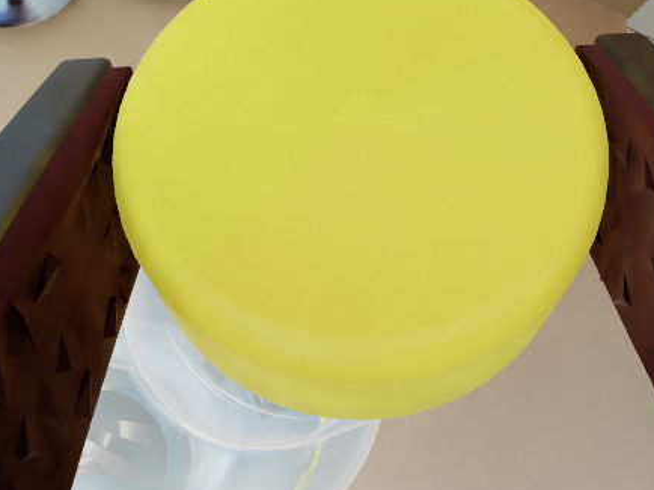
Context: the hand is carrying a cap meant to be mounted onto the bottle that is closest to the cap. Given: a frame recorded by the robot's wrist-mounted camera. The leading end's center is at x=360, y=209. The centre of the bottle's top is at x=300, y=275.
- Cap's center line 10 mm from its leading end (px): x=360, y=159
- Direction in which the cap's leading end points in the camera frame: [0.03, 0.56, 0.83]
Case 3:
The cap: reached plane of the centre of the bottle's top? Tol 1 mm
No
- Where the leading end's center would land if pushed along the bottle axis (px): x=298, y=269
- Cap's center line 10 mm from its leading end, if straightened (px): x=407, y=162
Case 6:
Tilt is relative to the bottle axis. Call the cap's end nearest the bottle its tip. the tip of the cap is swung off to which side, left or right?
right
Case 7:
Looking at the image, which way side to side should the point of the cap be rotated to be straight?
Left
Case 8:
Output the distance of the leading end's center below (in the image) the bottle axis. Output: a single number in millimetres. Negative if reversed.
-0.7
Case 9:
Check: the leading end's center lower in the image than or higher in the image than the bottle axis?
Higher
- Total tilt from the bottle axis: 23.6°
